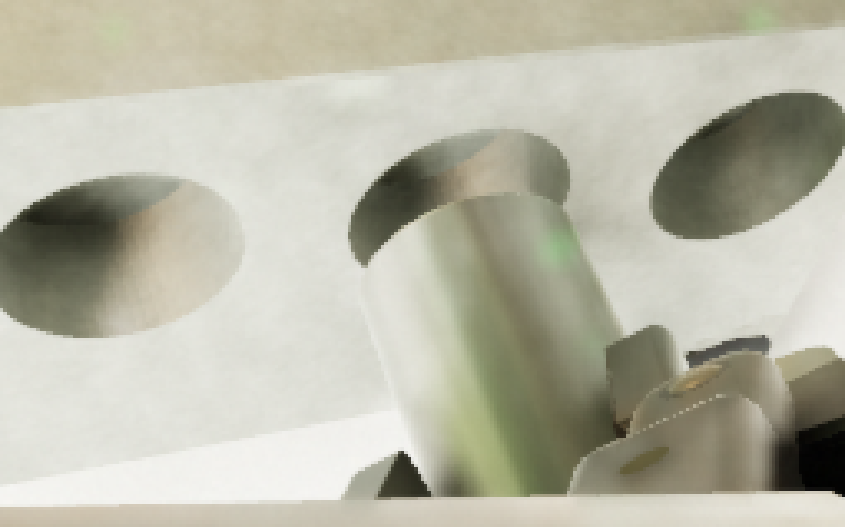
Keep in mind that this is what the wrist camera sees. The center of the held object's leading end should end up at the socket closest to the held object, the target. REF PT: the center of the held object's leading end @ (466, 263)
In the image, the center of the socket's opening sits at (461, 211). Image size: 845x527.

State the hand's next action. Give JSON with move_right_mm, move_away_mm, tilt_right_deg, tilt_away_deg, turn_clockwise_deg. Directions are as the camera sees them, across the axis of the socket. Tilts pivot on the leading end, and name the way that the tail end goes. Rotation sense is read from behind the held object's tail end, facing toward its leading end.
{"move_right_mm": 1.8, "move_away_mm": 7.3, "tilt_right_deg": 0, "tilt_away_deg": -2, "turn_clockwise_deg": 0}

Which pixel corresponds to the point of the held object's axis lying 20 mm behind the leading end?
(525, 405)

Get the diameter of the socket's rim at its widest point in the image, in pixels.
233

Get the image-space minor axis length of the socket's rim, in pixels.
138

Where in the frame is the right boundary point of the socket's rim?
(568, 166)

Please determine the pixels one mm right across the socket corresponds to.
8.0

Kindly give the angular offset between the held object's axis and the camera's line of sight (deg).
58

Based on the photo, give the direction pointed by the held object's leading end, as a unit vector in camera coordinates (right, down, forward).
[-0.36, -0.85, 0.39]

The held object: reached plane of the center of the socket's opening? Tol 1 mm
No

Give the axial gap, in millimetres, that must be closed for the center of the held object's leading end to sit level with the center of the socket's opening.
12.3 mm

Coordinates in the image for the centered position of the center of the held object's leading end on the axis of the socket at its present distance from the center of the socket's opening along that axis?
(493, 288)

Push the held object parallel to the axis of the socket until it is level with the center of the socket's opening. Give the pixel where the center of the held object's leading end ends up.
(433, 183)

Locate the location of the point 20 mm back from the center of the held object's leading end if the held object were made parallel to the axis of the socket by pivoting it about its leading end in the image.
(524, 402)
